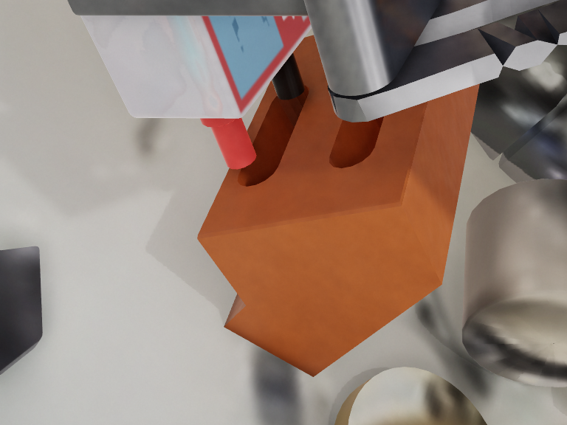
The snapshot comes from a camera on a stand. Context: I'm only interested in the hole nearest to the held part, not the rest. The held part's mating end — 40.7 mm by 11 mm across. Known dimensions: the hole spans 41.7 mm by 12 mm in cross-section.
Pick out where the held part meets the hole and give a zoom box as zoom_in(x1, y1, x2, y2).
zoom_in(70, 0, 360, 290)
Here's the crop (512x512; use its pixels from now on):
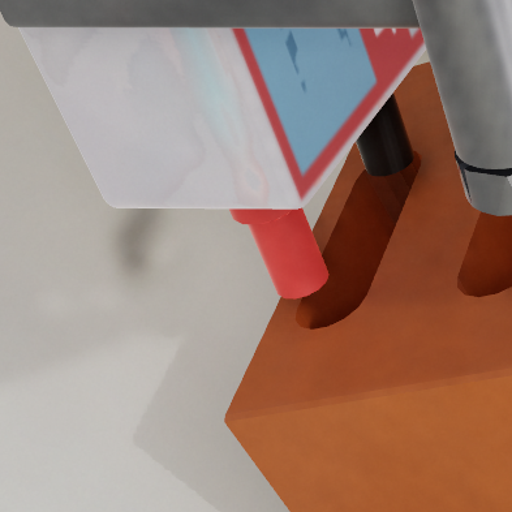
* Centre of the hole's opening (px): (361, 234)
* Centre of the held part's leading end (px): (348, 219)
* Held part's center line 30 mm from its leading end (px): (280, 40)
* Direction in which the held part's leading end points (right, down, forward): [0.30, 0.75, 0.59]
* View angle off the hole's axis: 61 degrees
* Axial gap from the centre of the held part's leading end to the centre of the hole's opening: 3.4 mm
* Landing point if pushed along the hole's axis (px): (358, 236)
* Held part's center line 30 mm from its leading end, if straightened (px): (248, 53)
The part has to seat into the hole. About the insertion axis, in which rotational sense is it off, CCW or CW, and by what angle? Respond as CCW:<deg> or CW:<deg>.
CW:9
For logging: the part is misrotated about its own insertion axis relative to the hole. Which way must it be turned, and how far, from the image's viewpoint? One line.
counterclockwise 9 degrees
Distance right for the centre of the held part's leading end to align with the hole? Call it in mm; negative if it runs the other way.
0.5
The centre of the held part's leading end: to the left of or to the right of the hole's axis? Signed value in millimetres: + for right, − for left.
-0.5
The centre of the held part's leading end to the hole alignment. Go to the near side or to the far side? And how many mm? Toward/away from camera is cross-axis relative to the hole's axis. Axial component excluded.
Far side, 0.1 mm
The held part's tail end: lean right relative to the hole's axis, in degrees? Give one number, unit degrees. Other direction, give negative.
9
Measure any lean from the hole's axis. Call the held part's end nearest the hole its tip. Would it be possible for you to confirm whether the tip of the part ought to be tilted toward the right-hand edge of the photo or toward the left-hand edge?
It ought to be tilted toward the right-hand edge.
